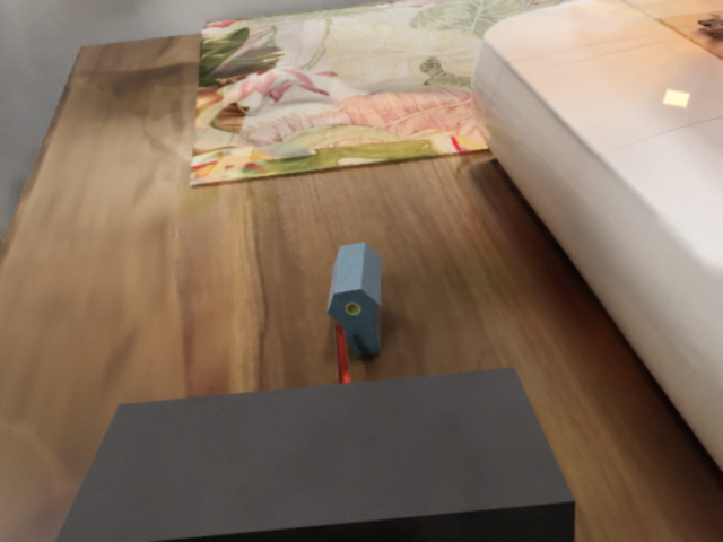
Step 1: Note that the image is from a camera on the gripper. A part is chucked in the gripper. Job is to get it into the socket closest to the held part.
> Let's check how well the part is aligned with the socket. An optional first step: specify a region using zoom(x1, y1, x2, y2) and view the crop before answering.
zoom(280, 250, 400, 370)
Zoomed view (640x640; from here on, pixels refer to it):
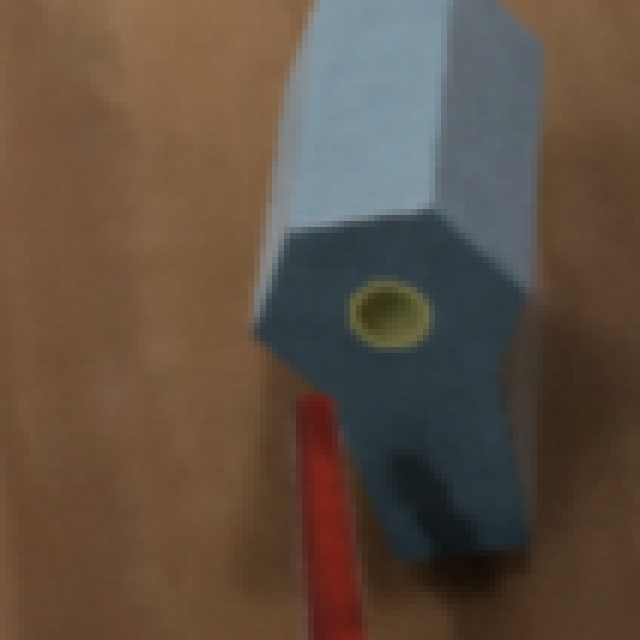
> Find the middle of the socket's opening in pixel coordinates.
[389, 315]
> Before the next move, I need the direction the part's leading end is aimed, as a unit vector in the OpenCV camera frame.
[-0.08, -0.61, 0.79]
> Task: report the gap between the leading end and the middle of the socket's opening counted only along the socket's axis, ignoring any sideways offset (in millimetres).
10
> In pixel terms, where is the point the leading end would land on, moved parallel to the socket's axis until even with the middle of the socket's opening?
[324, 319]
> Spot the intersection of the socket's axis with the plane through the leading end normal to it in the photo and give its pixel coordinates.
[381, 399]
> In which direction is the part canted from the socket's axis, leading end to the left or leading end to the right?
left
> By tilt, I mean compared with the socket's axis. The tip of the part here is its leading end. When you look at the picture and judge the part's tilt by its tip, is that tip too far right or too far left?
The tip is too far left.
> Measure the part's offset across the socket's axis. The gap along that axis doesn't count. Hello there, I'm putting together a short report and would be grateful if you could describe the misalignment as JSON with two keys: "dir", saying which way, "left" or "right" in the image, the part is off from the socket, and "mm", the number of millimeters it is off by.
{"dir": "left", "mm": 5}
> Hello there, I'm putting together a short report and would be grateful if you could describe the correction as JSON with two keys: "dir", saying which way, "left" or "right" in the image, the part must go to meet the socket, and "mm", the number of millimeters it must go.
{"dir": "right", "mm": 5}
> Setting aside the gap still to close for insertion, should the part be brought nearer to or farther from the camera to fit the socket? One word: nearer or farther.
nearer
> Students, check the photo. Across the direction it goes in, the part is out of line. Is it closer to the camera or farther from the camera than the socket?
Farther
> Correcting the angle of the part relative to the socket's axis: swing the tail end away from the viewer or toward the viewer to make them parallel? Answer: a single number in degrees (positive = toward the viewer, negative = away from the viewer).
+1
